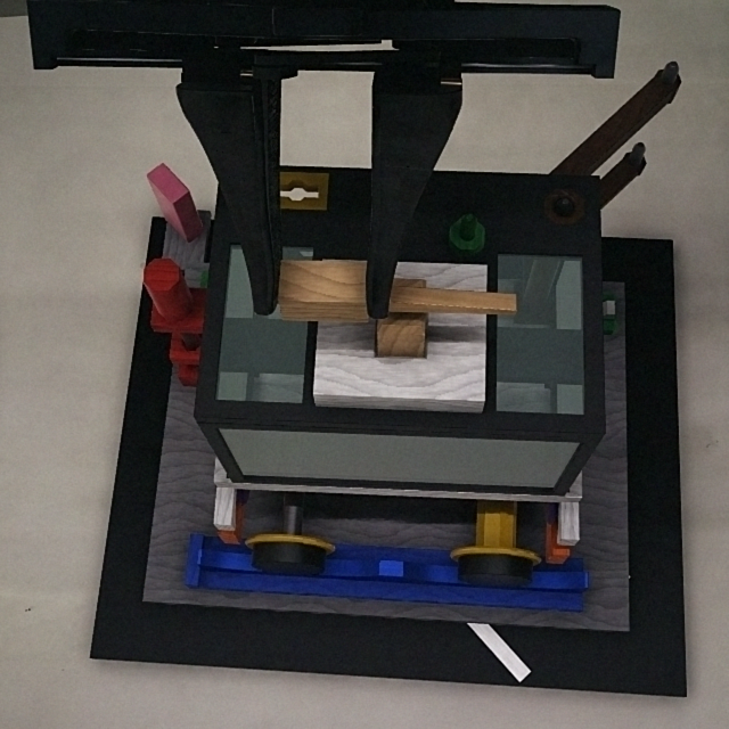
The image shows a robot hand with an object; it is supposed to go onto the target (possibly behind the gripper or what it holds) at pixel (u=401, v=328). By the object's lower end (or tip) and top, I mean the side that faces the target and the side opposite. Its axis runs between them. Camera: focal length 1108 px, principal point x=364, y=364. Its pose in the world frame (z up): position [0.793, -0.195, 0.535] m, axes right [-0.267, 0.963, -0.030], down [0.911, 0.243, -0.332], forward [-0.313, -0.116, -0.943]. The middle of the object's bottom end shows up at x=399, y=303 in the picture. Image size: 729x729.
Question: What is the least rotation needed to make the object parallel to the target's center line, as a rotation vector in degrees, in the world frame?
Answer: [1, -1, 0]
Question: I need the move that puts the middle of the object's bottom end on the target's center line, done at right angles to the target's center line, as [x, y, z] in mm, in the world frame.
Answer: [-3.8, -0.2, 0.0]
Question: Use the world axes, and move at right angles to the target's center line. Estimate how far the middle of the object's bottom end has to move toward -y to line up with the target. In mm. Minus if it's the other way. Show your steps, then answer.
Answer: Move to the right ≈ 0.8 mm, along [-0.26, 0.97, 0.00]
Move away from the viewer ≈ 3.7 mm, along [-0.97, -0.26, 0.00]
y: 0.8 × 0.97 + 3.7 × -0.26 = -0.2 mm
Answer: 0.2
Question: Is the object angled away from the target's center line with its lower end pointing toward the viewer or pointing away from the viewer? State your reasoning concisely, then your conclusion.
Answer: Lower end at x=399, y=303
10 mm back along its center line: x=399, y=292
If it were straight, that would be at x=399, y=291
The difference has a component of 0.8 px toward the viewer
At about 2.88 px/mm, that's 0.8 / 2.88 = 0.3 mm
Its top leans asin(0.3 / 10) = 2° that way, so its lower end points away from the viewer
Answer: away
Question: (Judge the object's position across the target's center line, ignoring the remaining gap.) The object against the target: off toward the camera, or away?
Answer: toward the camera
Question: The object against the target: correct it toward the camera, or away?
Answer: away
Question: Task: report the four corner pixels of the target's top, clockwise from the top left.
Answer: x=321, y=257, x=488, y=263, x=486, y=402, x=312, y=395
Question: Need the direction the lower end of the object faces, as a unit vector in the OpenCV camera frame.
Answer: [0.02, 0.31, 0.95]
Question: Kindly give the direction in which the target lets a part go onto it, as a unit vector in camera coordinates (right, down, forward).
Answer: [0.03, 0.33, 0.94]
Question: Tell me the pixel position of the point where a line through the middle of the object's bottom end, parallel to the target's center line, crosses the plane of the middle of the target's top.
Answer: x=399, y=337
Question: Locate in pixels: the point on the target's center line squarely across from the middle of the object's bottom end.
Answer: x=401, y=293
